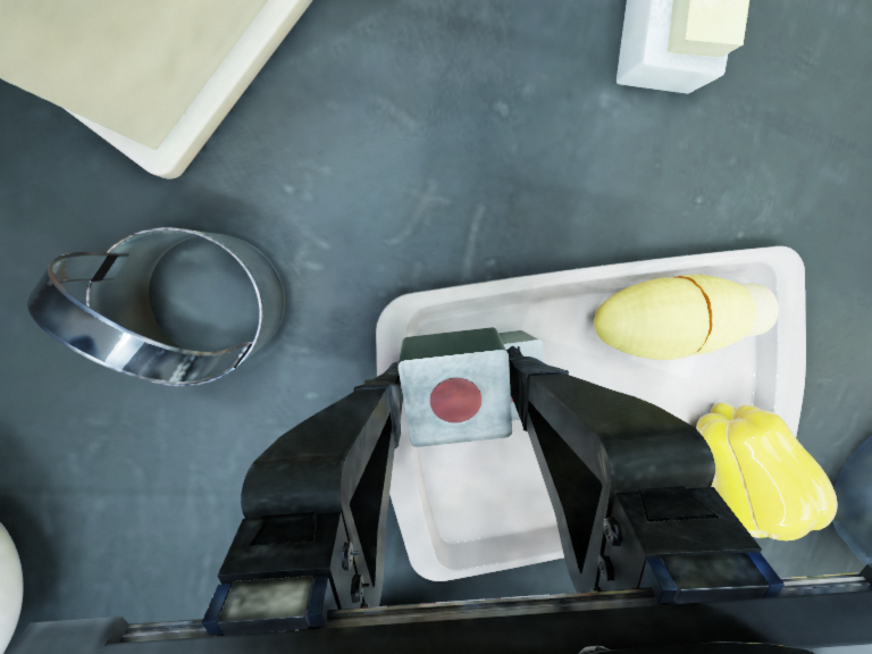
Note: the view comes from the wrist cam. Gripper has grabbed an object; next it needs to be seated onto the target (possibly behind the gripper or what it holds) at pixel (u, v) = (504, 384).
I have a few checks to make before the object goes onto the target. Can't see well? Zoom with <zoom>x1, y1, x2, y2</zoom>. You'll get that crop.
<zoom>270, 220, 590, 540</zoom>
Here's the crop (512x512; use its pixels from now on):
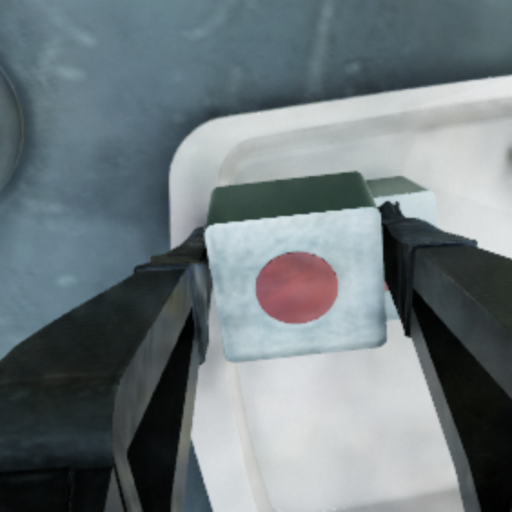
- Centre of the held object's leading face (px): (293, 242)
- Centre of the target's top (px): (375, 262)
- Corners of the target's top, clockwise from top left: (302, 207), (437, 190), (442, 314), (313, 334)
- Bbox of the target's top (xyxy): [302, 190, 442, 334]
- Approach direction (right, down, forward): [-0.14, -0.19, 0.97]
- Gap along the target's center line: 6.0 mm
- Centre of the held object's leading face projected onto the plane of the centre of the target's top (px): (289, 235)
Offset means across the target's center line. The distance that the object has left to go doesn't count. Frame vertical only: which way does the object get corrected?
Toward the bottom
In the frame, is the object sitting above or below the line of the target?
Above
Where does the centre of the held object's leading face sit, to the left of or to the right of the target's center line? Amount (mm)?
Left, 23.8 mm
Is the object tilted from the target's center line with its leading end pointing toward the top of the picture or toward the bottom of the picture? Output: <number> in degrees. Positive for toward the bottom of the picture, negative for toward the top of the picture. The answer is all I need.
-10
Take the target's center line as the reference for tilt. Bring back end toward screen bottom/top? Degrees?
Toward screen top, 10°
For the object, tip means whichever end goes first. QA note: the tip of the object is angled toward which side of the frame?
Right
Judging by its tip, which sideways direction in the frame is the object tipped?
Right
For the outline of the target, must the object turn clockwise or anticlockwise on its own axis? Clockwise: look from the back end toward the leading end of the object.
Clockwise
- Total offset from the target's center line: 25.3 mm
